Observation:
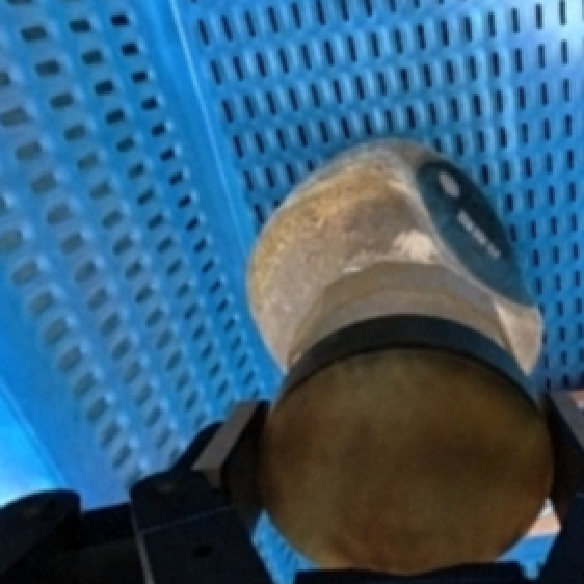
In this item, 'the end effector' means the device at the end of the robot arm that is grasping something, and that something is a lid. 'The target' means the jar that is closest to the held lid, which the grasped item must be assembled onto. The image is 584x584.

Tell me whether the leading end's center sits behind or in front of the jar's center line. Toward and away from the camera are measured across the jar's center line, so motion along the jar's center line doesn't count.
Behind
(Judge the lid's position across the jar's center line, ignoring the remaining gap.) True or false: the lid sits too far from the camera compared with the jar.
True
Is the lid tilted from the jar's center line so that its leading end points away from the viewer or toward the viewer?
Away
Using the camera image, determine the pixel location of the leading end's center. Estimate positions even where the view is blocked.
(406, 434)
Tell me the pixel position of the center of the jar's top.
(403, 389)
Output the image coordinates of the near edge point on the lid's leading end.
(403, 311)
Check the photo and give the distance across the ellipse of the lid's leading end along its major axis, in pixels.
269
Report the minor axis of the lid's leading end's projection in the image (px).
225
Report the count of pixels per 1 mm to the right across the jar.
4.0
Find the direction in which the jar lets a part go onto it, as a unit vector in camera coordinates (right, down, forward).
[-0.07, -0.46, 0.88]
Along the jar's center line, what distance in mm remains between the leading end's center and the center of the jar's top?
7.6 mm
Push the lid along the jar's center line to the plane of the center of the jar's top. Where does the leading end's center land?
(406, 414)
